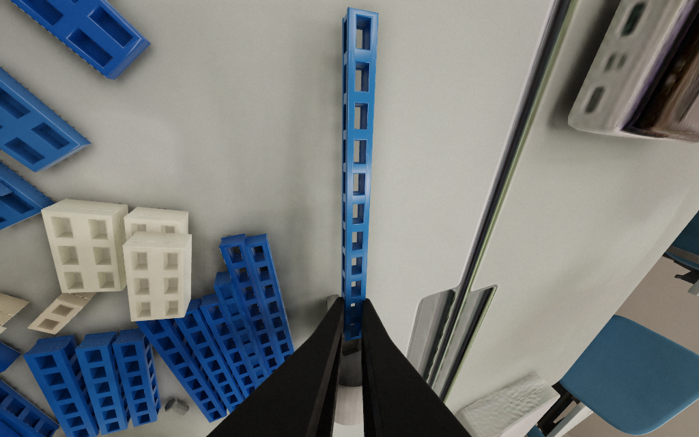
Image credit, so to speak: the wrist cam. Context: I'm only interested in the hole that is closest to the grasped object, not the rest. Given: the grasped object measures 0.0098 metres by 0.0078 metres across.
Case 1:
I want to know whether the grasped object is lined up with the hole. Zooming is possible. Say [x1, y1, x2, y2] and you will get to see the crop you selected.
[290, 280, 390, 380]
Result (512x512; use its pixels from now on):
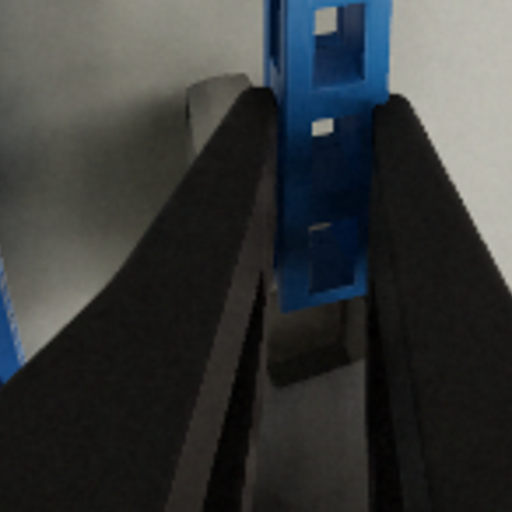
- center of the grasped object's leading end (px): (319, 272)
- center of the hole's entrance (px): (313, 325)
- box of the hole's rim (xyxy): [243, 267, 386, 390]
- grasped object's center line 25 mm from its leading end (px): (324, 58)
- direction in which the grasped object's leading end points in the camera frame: [-0.01, 0.95, 0.32]
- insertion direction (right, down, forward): [-0.04, 0.90, 0.44]
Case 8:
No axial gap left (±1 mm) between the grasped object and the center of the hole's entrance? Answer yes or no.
no
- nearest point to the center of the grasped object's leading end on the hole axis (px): (315, 297)
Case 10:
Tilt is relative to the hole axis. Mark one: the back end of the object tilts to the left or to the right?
left
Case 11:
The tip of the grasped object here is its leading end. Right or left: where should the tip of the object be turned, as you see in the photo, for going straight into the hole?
left
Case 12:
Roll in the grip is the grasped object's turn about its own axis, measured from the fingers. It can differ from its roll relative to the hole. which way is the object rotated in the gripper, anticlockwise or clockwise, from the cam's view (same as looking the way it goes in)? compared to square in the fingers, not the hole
anticlockwise
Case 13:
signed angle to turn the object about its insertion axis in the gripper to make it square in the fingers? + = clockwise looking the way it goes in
+19°
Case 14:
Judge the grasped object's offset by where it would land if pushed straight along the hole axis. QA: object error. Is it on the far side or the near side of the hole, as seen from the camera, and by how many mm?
Far side, 2.7 mm
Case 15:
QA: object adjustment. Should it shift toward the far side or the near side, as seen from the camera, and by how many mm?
Near side, 2.7 mm
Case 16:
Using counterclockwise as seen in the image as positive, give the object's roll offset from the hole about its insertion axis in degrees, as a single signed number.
-4
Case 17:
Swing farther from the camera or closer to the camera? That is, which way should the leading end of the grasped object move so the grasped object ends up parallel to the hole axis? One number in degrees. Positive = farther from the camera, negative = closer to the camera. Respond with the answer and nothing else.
+7
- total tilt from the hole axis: 8°
